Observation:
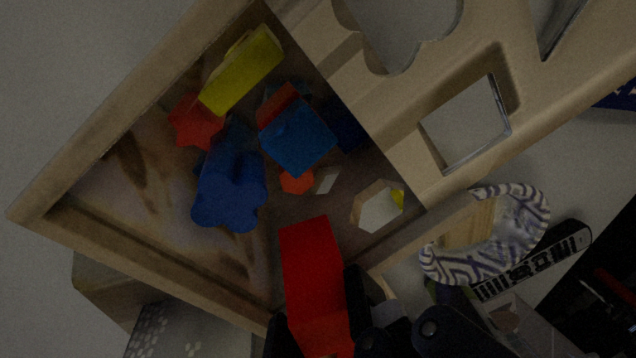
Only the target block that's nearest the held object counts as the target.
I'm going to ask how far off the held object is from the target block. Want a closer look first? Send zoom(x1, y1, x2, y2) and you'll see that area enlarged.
zoom(170, 108, 420, 358)
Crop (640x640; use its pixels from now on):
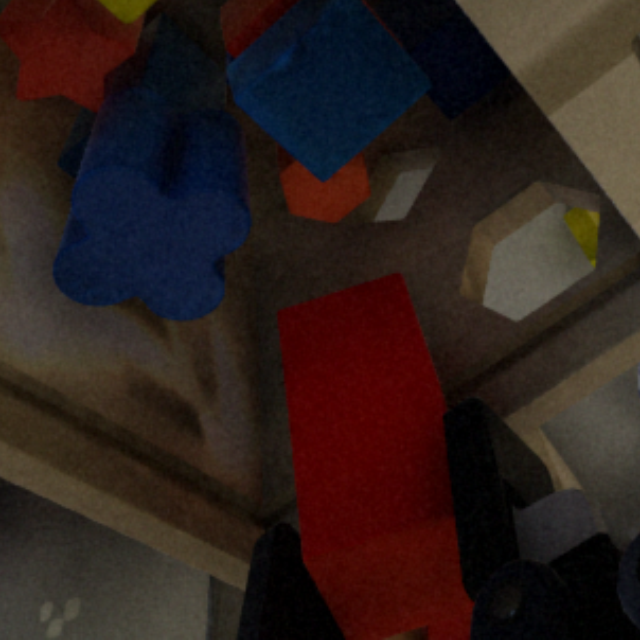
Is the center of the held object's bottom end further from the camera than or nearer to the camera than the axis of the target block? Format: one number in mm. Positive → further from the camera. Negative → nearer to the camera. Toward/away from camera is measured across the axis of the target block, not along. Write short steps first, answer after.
Leading end at (354,334), target block at (326,186)
Gap along the axis ≈ 52.0 mm
Pushed straight on, it lands at (329,208)
Its miss has a component of 22.9 px further from the camera
Scale that way ≈ 2.92 px/mm
Offset = 22.9 / 2.92 = 7.8 mm
Answer: 7.8
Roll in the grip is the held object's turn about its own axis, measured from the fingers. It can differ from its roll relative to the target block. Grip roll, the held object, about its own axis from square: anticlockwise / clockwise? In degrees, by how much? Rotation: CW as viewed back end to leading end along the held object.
clockwise, 25 degrees
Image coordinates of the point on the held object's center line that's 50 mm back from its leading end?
(397,535)
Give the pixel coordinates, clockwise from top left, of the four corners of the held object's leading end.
(274,307), (400,268), (427,359), (312,395)
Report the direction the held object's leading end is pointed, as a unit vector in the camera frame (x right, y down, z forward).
[-0.18, -0.52, 0.84]
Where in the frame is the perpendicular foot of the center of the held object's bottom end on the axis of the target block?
(351,309)
